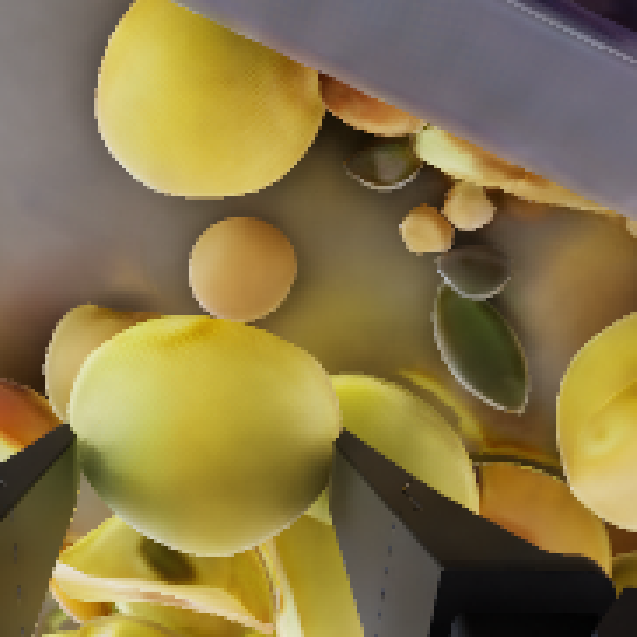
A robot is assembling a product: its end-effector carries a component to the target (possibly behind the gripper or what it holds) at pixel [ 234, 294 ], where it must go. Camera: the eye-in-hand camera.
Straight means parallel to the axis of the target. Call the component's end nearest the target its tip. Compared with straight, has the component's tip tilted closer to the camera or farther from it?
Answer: Farther from the camera.
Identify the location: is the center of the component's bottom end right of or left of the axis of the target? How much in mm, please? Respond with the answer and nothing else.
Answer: 2 mm right
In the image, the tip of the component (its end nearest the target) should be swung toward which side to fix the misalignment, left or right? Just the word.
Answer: right
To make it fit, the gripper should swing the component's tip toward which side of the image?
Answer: Right
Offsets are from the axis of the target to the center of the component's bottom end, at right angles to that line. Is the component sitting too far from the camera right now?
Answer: Yes
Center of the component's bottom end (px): [204, 419]
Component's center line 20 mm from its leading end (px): [203, 476]
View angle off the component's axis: 37°
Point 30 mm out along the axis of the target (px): [211, 365]
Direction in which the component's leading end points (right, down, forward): [-0.04, -0.44, 0.90]
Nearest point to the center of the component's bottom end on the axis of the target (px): [201, 398]
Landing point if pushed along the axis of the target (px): [236, 314]
